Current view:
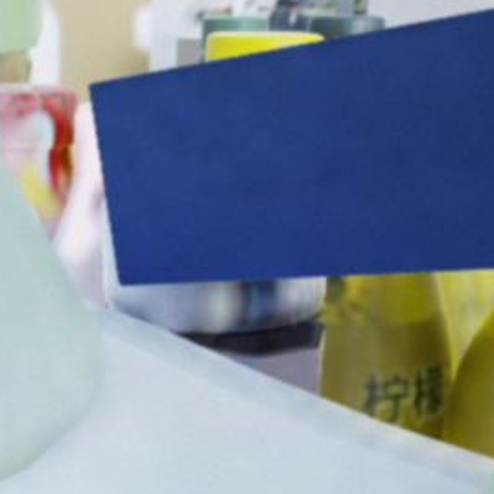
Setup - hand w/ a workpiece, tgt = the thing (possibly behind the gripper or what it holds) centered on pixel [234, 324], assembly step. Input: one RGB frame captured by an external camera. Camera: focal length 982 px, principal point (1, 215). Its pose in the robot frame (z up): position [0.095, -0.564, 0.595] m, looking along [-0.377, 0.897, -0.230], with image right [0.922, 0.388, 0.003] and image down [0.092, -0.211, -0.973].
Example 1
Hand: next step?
Swing the workpiece's back end 4° to the right and 2° nearer to the camera, pivoting on its bottom. Shift the workpiece 3.3 mm to the right and 1.6 mm nearer to the camera. Then push it straight on.
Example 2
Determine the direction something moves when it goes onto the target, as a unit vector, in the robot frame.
[0.00, 0.00, -1.00]
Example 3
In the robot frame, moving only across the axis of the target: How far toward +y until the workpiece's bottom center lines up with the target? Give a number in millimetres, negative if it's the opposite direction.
-1.0
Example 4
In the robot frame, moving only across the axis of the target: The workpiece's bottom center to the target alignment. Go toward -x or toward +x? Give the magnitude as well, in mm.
+x, 3.5 mm
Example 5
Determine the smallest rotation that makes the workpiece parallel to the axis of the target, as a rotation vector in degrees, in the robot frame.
[2, 5, 0]
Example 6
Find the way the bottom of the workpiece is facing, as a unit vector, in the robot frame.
[0.08, -0.03, -1.00]
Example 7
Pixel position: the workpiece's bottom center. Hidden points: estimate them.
(212, 304)
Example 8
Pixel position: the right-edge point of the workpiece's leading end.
(325, 304)
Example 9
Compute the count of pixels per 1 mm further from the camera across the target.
2.2
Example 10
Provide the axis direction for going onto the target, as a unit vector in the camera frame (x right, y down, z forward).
[0.00, 0.97, 0.23]
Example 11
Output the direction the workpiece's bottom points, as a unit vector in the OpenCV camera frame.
[0.06, 0.98, 0.17]
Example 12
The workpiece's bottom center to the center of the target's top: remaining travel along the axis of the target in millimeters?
2.3 mm
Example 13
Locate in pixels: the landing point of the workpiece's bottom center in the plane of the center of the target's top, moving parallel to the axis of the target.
(212, 319)
